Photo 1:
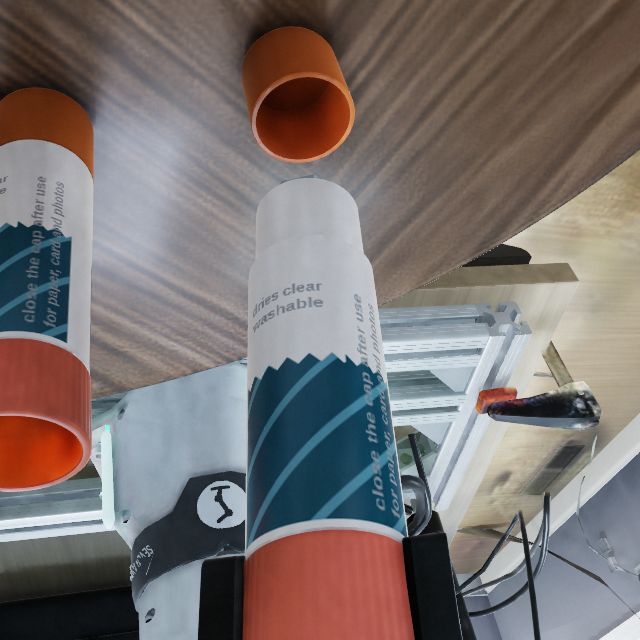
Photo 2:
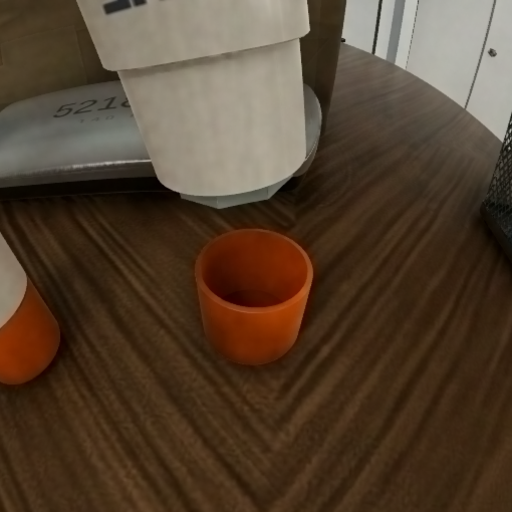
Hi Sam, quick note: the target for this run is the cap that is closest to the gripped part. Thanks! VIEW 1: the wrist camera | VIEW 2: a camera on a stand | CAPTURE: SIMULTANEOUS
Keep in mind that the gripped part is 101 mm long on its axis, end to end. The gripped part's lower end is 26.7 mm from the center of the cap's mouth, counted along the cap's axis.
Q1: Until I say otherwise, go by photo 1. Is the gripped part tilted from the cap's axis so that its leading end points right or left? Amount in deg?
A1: Right, 8°
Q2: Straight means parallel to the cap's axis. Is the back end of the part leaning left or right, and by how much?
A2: Left, 8°
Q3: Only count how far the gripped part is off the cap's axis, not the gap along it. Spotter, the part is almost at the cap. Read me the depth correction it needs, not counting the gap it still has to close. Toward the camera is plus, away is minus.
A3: +4.1 mm
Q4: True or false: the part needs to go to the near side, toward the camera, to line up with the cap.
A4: True
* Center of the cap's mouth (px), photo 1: (303, 120)
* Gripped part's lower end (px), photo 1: (306, 206)
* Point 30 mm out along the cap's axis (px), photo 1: (326, 196)
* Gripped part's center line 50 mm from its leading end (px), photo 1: (317, 384)
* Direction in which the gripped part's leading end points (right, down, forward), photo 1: [-0.05, -0.76, 0.64]
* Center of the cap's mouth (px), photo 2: (254, 265)
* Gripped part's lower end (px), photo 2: (233, 174)
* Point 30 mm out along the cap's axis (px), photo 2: (258, 144)
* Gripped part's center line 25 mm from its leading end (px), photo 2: (200, 25)
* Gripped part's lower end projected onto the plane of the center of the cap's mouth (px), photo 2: (235, 281)
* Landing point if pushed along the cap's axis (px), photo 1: (288, 138)
